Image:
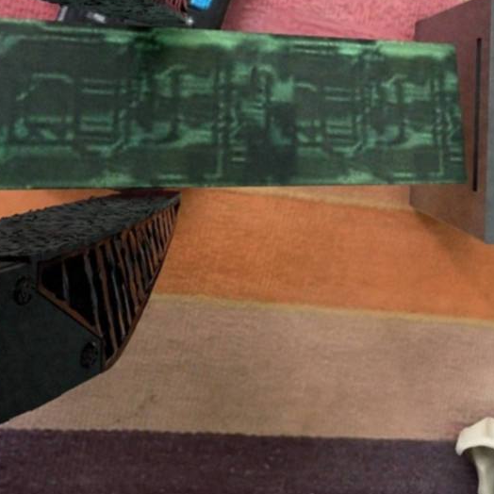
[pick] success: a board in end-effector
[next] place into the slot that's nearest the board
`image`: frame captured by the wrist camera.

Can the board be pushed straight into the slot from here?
No. Tilt the board's back end 5° to the far side, pivoting on its leading end. Roll it 17° clockwise, as seen from its back end. Then slide it straight in.
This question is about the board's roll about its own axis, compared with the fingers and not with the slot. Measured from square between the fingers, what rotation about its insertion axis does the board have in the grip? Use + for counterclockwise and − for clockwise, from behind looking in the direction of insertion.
18°
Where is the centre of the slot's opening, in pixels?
(477, 114)
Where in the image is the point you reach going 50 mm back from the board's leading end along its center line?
(278, 108)
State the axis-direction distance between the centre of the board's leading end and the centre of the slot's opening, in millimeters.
4.8 mm
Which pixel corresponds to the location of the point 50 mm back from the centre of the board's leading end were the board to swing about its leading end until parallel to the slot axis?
(276, 107)
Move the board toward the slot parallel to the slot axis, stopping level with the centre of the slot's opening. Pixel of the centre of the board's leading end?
(477, 112)
